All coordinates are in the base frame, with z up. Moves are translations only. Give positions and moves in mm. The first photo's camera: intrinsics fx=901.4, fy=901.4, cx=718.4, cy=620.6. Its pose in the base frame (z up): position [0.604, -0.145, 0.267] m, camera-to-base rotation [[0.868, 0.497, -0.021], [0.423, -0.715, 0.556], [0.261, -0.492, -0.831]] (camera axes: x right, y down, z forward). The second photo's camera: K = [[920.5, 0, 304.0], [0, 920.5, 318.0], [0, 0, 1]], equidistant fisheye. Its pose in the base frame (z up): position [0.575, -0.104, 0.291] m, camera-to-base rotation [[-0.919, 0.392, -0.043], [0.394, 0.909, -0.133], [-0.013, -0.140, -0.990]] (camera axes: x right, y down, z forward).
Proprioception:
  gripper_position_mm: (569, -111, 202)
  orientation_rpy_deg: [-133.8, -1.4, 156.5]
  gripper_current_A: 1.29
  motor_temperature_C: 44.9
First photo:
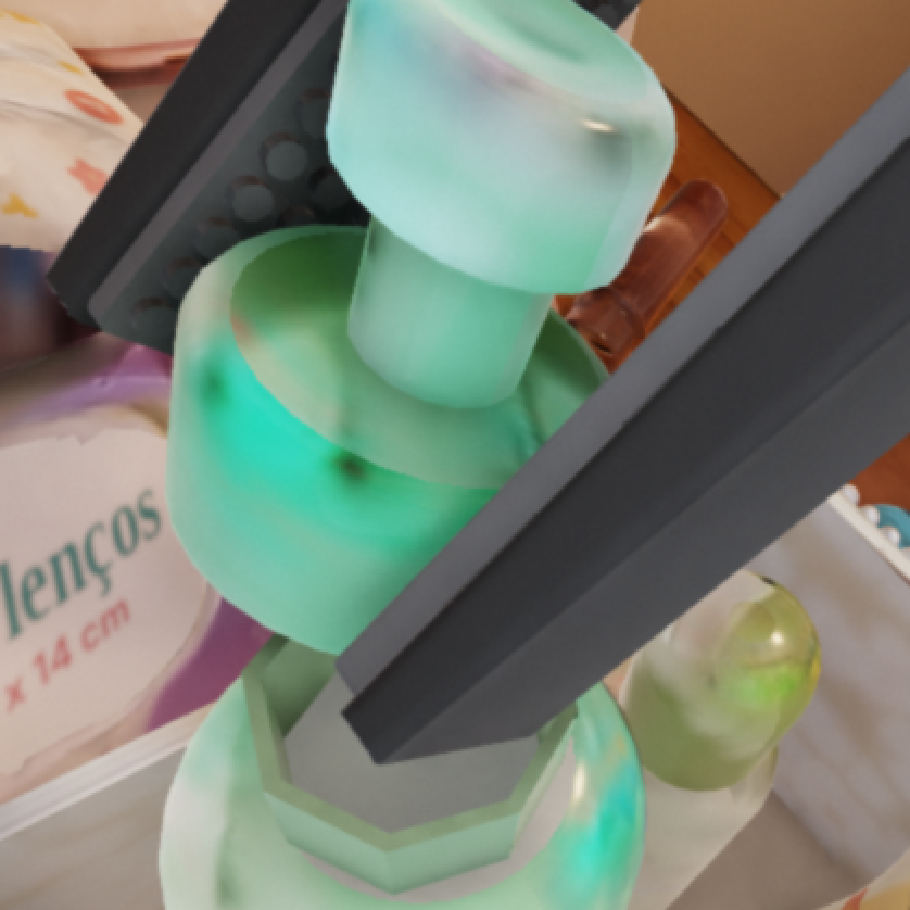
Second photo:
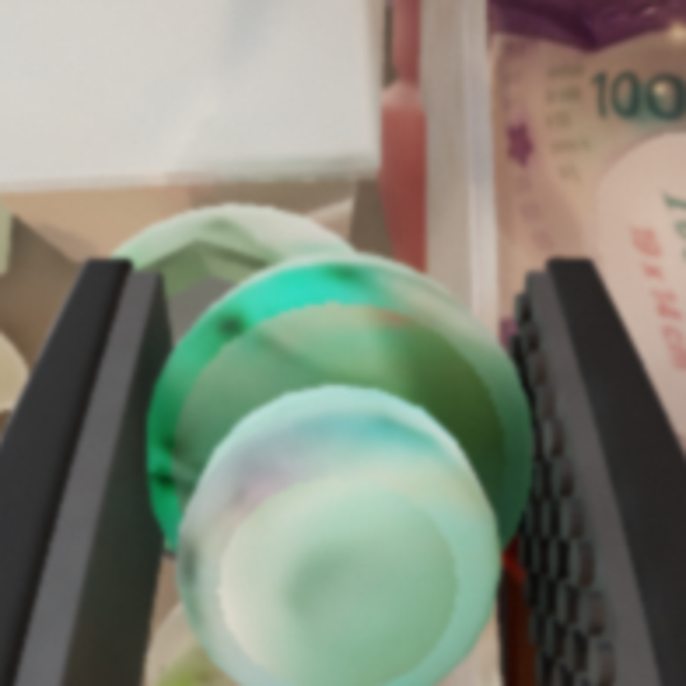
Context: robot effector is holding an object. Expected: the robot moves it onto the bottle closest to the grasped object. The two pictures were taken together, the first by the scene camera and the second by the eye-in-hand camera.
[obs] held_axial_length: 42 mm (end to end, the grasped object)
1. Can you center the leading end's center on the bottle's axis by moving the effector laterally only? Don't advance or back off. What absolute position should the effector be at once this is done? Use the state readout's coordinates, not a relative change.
(580, -122, 202)
